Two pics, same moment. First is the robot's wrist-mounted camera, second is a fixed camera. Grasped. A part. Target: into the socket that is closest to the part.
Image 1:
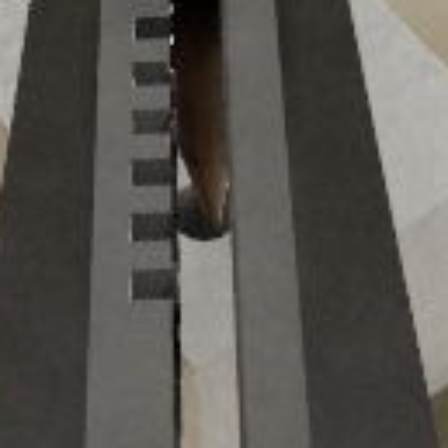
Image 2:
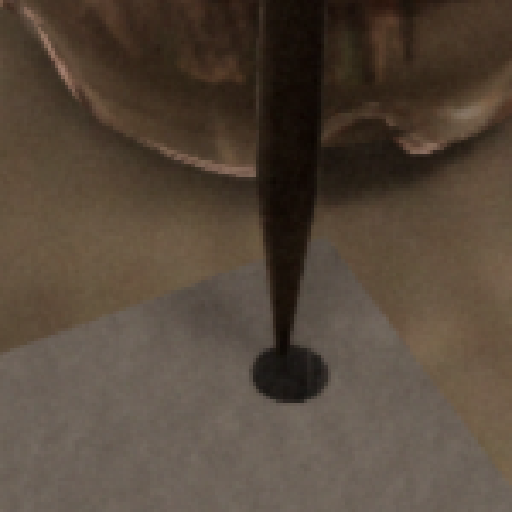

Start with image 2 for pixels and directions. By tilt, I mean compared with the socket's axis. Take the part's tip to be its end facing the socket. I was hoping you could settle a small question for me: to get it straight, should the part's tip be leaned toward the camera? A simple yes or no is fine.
No
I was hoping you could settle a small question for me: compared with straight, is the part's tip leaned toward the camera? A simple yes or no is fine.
Yes
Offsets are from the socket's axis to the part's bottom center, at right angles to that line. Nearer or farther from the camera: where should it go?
nearer
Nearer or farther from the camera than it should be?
farther
